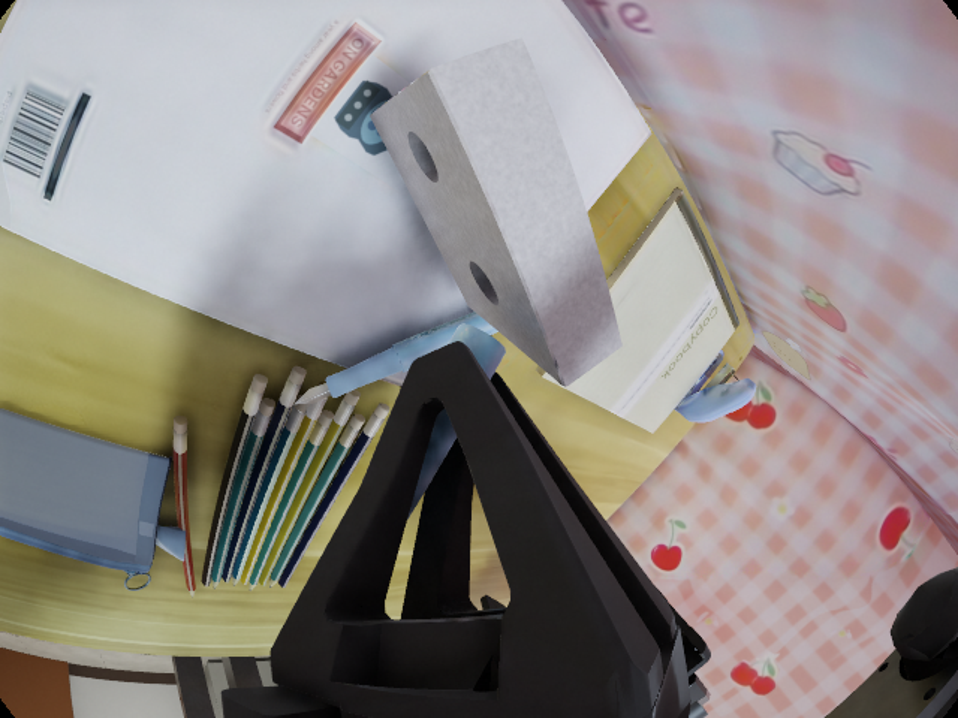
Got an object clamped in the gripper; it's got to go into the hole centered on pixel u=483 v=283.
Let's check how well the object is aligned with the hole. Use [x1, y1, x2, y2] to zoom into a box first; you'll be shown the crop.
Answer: [370, 230, 590, 450]
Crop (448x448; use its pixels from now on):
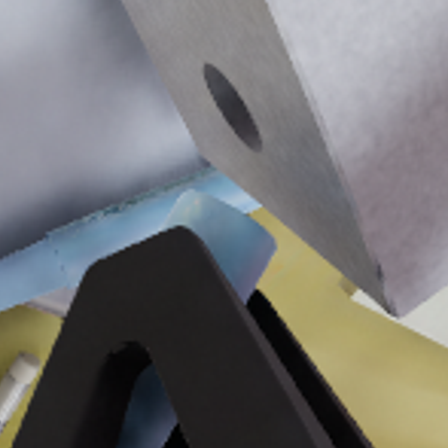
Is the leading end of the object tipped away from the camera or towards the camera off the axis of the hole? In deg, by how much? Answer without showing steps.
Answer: Away, 6°
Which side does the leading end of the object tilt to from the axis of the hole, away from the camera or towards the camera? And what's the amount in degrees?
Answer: Away, 6°
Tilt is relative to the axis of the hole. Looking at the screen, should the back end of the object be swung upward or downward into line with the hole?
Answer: upward
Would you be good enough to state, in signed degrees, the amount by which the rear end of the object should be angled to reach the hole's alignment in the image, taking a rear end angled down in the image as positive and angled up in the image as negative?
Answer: -25°
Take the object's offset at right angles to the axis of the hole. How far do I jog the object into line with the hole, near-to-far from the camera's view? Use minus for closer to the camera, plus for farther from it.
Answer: +11 mm
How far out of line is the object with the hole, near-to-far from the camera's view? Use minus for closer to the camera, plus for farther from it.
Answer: -11 mm
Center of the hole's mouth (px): (232, 108)
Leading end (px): (231, 218)
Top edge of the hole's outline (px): (203, 64)
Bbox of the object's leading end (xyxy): [183, 188, 279, 247]
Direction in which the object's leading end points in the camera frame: [0.50, -0.85, 0.16]
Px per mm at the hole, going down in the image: 7.1
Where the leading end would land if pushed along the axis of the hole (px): (298, 175)
